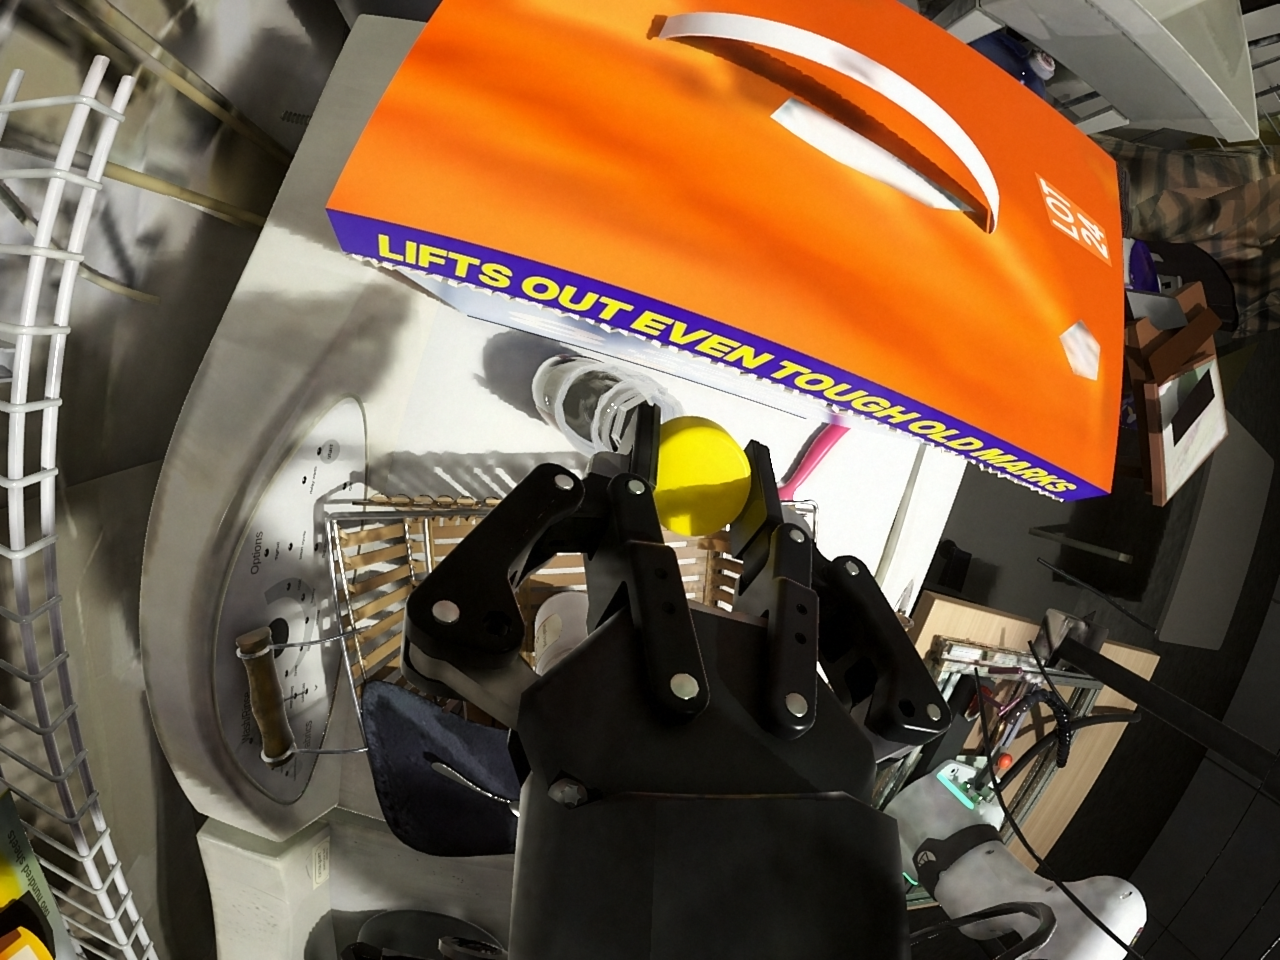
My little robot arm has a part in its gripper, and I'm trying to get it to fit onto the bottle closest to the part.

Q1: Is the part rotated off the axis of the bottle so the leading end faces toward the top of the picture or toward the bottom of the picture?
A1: Up
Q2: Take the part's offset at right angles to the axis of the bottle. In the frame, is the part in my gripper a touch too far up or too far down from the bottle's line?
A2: down
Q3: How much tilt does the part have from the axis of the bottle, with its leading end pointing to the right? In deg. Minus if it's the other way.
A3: +3.2
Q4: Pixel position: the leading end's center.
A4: (689, 469)
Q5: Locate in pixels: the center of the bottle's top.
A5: (655, 433)
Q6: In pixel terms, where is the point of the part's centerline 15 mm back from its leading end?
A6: (698, 483)
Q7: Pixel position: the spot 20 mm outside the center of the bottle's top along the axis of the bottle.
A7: (666, 439)
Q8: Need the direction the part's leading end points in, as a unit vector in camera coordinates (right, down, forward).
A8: [-0.11, -0.30, 0.95]
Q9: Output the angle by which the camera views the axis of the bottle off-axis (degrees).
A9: 12.7°
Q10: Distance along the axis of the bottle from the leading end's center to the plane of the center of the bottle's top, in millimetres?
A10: Unclear from nearly end-on: probably 25 to 48 mm. A side view would help.
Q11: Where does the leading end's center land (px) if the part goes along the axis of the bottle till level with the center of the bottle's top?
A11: (668, 455)
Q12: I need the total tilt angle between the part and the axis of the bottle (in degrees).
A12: 7.4°
